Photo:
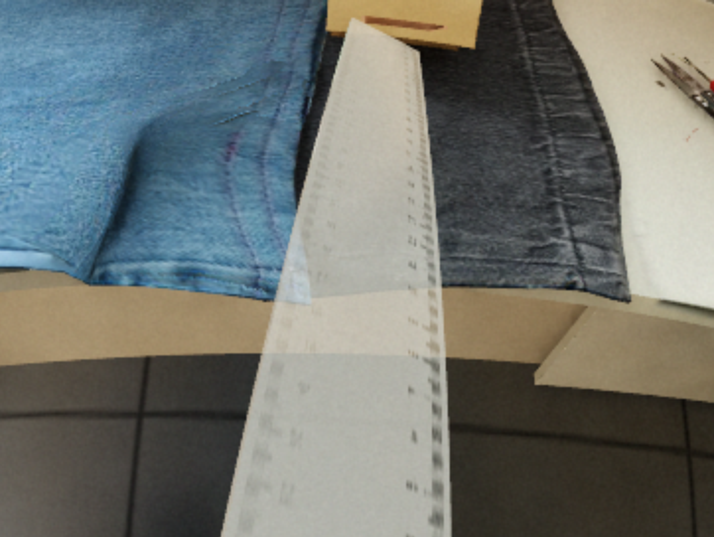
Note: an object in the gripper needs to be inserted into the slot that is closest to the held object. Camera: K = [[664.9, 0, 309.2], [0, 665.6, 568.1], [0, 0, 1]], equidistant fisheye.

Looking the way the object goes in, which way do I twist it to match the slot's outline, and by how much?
Counterclockwise, 23°

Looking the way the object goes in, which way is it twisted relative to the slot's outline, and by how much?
Clockwise, 23°

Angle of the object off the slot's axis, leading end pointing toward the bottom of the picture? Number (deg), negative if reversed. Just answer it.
-5

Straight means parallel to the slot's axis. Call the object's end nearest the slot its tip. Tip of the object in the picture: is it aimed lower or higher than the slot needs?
higher

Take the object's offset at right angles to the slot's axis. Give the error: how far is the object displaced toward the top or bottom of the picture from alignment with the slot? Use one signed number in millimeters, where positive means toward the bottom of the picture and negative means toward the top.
+5.8 mm

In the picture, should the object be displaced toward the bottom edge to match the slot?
No

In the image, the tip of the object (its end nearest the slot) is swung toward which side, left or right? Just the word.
right

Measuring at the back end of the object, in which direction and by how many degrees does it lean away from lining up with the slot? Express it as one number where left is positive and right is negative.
+2°

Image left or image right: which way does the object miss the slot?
Image left

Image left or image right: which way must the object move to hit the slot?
Image right

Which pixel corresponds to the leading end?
[384, 35]

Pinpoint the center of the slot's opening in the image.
[404, 24]

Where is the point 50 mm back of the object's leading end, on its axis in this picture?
[383, 63]

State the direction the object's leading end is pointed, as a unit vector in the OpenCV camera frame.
[0.10, -0.86, 0.51]

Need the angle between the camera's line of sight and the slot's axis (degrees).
8°

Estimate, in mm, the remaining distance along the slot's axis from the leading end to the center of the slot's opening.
Can't tell exactly from nearly end-on: roughly 0 to 33 mm. A side view would settle it.

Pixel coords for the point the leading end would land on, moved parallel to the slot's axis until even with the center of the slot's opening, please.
[384, 34]

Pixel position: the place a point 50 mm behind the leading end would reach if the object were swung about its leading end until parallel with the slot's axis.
[387, 52]
